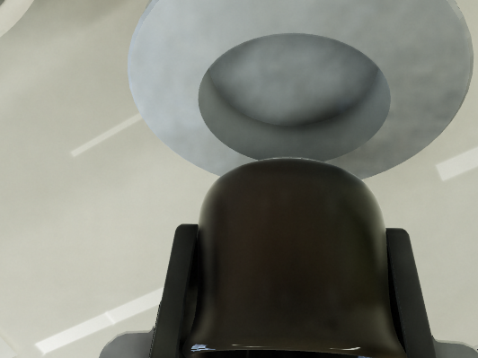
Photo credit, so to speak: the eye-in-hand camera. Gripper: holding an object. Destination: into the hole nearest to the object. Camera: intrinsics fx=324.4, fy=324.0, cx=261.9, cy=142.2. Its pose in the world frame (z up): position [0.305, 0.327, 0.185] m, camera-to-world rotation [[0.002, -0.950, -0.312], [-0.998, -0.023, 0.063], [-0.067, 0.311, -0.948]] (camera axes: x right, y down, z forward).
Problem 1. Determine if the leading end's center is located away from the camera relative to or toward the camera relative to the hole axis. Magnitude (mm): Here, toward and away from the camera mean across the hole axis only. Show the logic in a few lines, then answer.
Leading end at [288, 190], hole at [292, 113]
Gap along the axis ≈ 13.9 mm
Pushed straight in, it lands at [289, 156]
Its miss has a component of 42.8 px away from the camera
Scale that way ≈ 1.87 px/mm
Offset = 42.8 / 1.87 = 22.9 mm
Answer: 22.9 mm away
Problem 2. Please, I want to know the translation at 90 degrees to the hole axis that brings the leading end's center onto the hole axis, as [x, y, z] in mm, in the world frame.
[18.8, -0.2, 13.0]
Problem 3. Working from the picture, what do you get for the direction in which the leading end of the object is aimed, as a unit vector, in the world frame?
[0.56, 0.01, -0.83]
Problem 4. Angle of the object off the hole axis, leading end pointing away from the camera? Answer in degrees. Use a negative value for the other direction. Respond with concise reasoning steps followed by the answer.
Leading end at [288, 190]
30 mm back along its center line: [289, 286]
If it were straight, that would be at [288, 286]
The difference has a component of 0.5 px toward the camera
At about 0.91 px/mm, that's 0.5 / 0.91 = 0.5 mm
Its rear end leans asin(0.5 / 30) = 1° that way, so its leading end points away from the camera
Answer: 1
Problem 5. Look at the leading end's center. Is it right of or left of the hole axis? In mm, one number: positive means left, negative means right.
0.9
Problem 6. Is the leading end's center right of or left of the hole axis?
Left
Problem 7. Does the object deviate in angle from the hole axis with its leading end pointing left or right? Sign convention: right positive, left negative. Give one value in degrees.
-1
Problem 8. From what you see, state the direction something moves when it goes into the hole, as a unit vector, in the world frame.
[0.57, 0.00, -0.82]
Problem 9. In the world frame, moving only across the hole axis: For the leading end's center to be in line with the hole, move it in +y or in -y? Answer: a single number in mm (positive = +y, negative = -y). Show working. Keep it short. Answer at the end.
Move right ≈ 0.9 mm, along [0.02, -1.00, 0.02]
Move away from the camera ≈ -22.8 mm, along [-0.82, -0.03, -0.57]
y: 0.9 × -1.0 + -22.8 × -0.03 = -0.2 mm
Answer: -0.2
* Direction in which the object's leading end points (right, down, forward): [0.04, -0.79, 0.62]
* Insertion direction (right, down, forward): [0.06, -0.80, 0.60]
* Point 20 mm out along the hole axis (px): [292, 169]
